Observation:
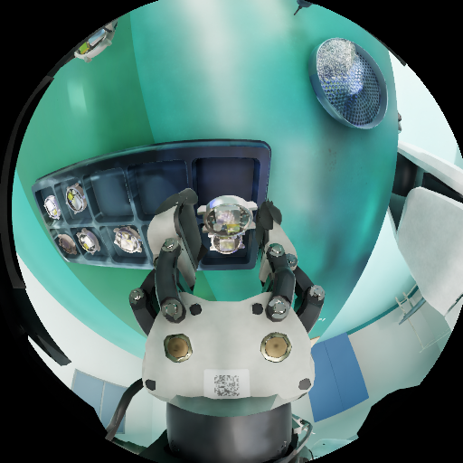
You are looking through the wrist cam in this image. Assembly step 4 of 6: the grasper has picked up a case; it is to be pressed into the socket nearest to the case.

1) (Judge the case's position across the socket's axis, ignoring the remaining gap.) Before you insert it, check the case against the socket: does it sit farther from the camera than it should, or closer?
Farther
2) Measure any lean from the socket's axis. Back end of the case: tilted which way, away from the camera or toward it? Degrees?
Away from the camera, 15°
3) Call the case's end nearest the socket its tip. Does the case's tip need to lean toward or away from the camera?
It needs to lean away from the camera.
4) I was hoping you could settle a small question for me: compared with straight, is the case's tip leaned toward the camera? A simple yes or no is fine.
Yes
